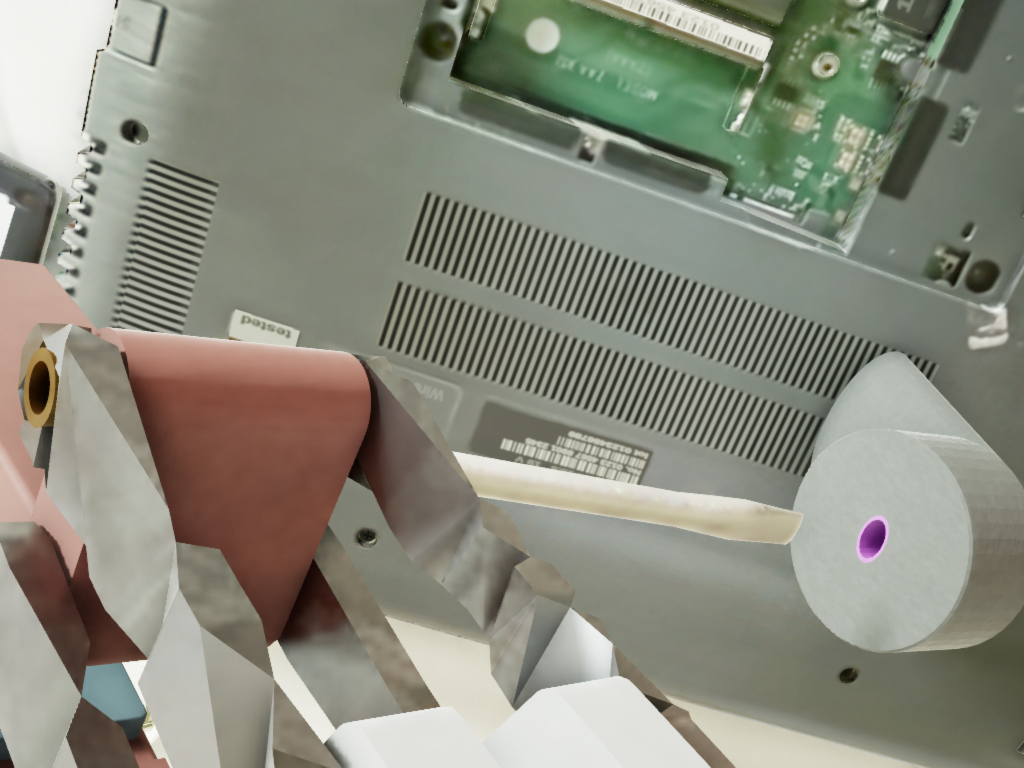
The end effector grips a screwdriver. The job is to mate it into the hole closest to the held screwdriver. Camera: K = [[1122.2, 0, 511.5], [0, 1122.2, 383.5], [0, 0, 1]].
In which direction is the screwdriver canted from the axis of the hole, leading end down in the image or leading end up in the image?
down

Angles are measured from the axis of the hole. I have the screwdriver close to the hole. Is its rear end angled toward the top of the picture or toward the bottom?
Top

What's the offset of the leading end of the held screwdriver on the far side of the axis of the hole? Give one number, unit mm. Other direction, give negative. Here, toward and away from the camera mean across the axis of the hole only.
-2.9

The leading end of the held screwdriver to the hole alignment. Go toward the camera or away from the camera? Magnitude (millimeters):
away, 2.9 mm

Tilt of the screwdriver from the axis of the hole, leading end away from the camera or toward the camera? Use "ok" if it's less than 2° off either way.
ok

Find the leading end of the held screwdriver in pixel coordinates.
(794,529)

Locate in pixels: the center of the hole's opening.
(872,539)

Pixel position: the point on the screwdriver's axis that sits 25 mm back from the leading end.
(704,515)

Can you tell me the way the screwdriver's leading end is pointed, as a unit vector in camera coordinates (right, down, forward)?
[0.82, 0.17, 0.54]

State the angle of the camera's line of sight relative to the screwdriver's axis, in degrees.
42°

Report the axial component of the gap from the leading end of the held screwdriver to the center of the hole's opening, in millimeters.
27.7 mm

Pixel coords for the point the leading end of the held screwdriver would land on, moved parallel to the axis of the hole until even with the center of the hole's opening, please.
(883,531)

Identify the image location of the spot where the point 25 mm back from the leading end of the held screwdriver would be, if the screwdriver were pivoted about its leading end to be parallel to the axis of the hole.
(703,526)

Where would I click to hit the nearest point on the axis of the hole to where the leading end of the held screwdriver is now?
(783,536)
